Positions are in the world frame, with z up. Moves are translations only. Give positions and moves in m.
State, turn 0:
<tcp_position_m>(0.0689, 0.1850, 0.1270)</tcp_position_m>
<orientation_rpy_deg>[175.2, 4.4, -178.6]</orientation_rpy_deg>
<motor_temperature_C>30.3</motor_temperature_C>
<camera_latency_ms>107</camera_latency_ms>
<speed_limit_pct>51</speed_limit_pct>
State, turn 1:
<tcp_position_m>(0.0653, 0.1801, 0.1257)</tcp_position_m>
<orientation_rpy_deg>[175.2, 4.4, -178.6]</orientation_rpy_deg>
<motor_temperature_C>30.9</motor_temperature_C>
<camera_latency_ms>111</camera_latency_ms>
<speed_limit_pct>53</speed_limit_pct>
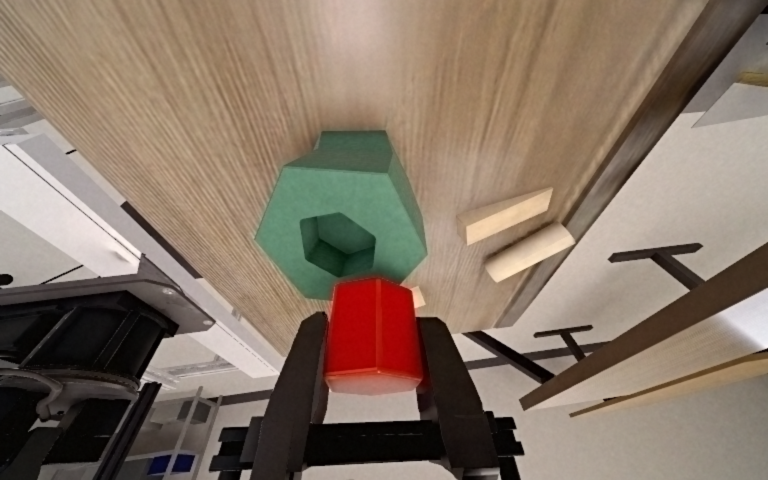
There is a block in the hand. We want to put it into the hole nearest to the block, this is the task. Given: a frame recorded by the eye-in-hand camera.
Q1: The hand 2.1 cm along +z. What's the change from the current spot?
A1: (0.0000, 0.0000, 0.0210)
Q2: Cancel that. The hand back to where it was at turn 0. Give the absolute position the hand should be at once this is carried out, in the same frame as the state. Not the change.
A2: (0.0689, 0.1850, 0.1270)
